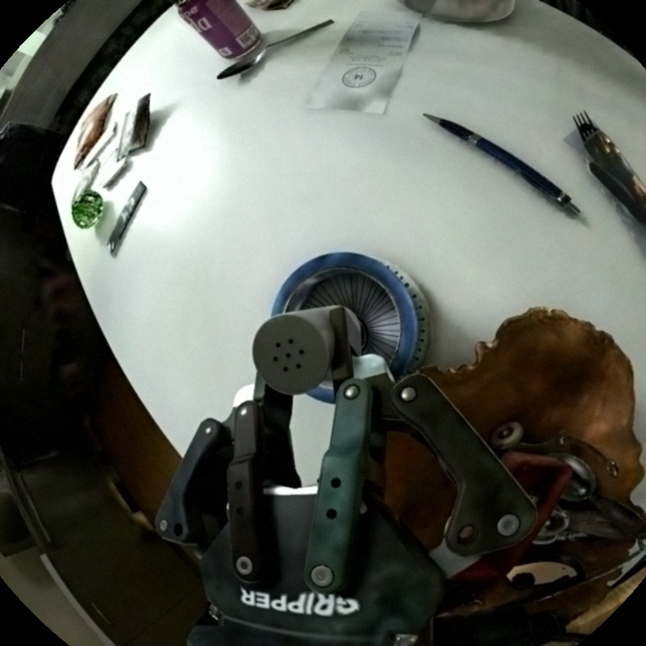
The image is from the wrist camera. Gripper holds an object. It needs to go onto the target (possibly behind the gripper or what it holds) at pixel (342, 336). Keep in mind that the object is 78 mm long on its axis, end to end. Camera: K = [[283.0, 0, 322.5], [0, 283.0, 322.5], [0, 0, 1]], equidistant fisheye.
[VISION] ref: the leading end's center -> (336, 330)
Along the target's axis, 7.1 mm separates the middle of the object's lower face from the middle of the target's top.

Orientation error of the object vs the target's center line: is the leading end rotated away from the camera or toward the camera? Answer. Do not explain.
away

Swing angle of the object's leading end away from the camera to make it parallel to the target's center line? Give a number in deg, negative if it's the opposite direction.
-3

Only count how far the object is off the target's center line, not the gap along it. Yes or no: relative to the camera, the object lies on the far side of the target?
Yes

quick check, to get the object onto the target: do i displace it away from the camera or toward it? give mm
toward the camera, 1 mm
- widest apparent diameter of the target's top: 45 px
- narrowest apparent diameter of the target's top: 43 px
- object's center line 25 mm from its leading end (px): (325, 335)
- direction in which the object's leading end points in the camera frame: [0.27, -0.10, 0.96]
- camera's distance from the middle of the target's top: 18.5 cm
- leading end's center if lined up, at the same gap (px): (339, 337)
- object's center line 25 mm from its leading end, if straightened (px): (322, 331)
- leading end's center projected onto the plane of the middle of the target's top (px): (339, 330)
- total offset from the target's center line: 5 mm
